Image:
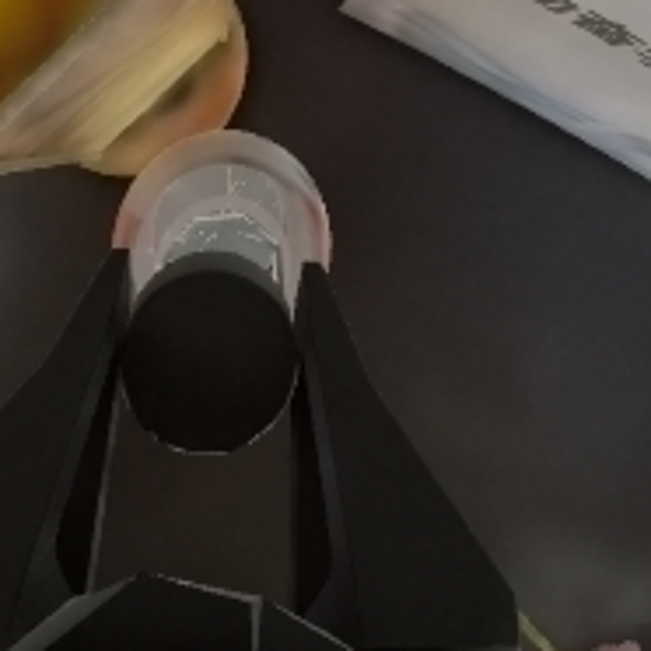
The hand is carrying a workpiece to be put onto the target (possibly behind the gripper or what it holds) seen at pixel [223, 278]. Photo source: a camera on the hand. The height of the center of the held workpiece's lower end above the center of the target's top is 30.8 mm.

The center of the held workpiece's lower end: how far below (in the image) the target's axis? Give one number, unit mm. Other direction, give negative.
7
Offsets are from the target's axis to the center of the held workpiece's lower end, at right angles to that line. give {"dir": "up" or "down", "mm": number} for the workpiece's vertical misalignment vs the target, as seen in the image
{"dir": "down", "mm": 7}
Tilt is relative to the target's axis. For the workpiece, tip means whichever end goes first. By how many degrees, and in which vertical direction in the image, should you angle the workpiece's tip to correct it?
5° down
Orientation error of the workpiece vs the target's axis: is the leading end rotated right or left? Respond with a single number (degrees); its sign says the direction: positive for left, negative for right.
0
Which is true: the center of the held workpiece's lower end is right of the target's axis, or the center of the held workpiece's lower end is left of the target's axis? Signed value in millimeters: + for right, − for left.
-3
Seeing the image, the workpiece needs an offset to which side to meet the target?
The right
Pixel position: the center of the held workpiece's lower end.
x=209, y=339
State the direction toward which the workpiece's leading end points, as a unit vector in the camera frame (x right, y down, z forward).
[0.03, -0.11, 0.99]
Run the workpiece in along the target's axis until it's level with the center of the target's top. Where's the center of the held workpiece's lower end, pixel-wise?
x=210, y=309
